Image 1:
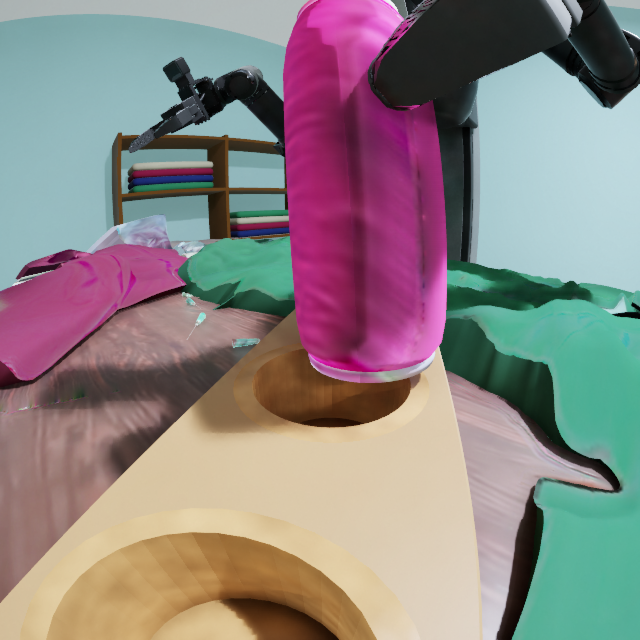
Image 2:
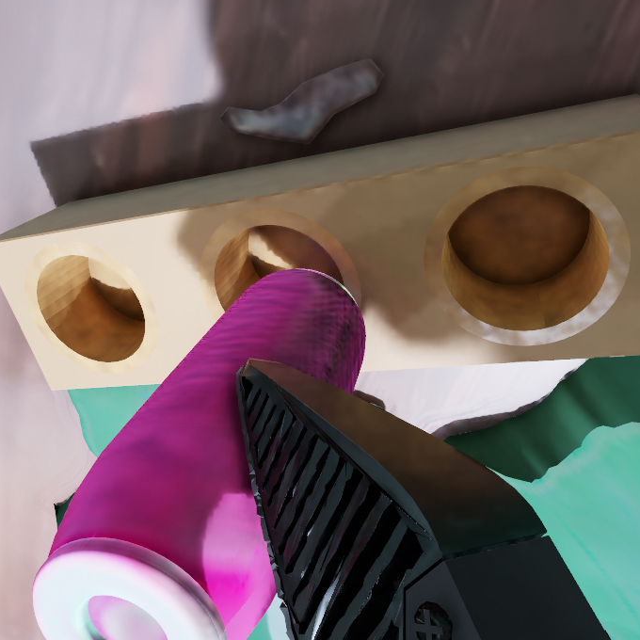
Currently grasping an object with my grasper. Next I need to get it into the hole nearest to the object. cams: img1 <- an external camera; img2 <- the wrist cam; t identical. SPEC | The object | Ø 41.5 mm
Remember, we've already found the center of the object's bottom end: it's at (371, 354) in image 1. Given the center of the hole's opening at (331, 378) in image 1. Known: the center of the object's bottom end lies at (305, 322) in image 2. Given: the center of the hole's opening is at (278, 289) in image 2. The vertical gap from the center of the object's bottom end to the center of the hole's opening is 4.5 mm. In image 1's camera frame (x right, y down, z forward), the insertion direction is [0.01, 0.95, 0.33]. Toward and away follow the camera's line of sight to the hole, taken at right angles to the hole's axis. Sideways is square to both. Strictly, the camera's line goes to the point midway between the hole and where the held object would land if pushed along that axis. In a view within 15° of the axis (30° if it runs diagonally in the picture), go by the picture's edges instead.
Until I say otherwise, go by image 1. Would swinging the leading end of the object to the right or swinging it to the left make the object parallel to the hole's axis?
left
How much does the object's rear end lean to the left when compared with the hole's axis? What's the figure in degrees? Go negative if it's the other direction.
4
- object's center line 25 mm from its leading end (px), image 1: (369, 268)
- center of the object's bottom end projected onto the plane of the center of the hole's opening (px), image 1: (370, 368)
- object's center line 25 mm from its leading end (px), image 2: (282, 361)
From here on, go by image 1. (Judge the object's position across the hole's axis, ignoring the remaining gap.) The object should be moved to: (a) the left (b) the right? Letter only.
a
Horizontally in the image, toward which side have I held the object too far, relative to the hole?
The right.
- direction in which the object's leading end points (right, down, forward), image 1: [0.07, 0.96, 0.27]
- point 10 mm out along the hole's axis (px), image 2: (267, 304)
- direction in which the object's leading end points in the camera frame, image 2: [0.22, -0.34, 0.92]
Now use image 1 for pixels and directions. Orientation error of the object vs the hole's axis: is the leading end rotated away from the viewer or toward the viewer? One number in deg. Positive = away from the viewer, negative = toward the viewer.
-3
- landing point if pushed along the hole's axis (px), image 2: (309, 315)
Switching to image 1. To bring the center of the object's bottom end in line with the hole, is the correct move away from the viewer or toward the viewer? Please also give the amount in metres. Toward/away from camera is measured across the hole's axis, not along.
toward, 0.0068 m
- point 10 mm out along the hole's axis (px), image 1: (331, 345)
